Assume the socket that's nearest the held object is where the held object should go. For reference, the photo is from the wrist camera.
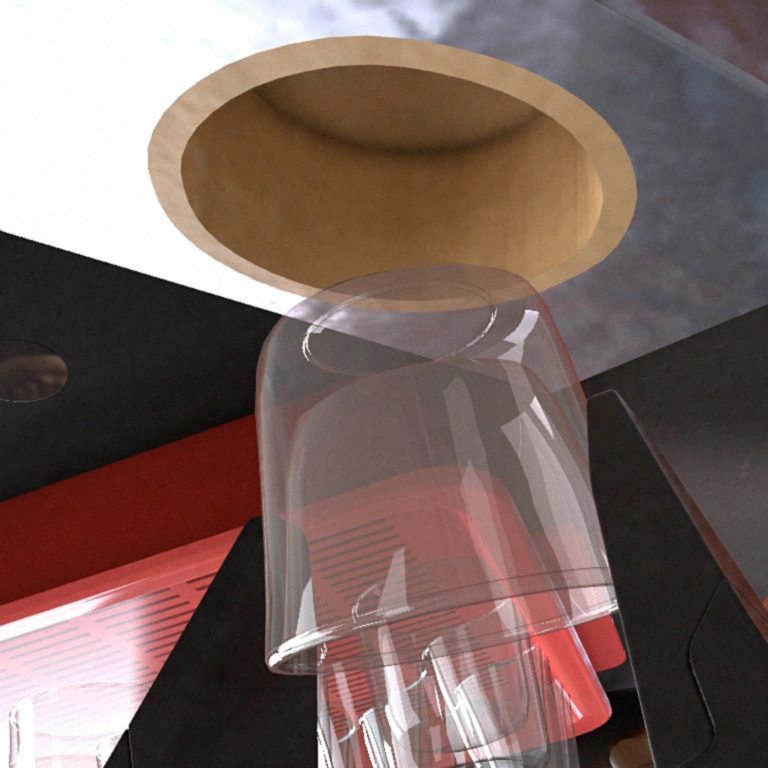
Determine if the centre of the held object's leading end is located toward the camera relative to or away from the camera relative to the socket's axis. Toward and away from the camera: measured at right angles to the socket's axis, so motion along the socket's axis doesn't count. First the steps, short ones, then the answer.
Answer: Leading end at (403, 327), socket at (390, 208)
Gap along the axis ≈ 5.9 mm
Pushed straight in, it lands at (405, 294)
Its miss has a component of 83.5 px away from the camera
Scale that way ≈ 3.35 px/mm
Offset = 83.5 / 3.35 = 24.9 mm
So: away
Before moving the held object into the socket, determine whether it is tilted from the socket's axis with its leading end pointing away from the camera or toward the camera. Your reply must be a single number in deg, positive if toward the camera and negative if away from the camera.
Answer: -2
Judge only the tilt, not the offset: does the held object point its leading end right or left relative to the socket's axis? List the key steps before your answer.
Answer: Leading end at (403, 327)
30 mm back along its center line: (439, 511)
If it were straight, that would be at (389, 515)
The difference has a component of 49.5 px right
At about 6.91 px/mm, that's 49.5 / 6.91 = 7.2 mm
Its back end leans asin(7.2 / 30) = 14° that way, so its leading end points left
So: left
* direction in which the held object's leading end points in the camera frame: [-0.17, -0.91, 0.38]
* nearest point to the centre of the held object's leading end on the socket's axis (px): (387, 247)
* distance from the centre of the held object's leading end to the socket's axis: 25.1 mm
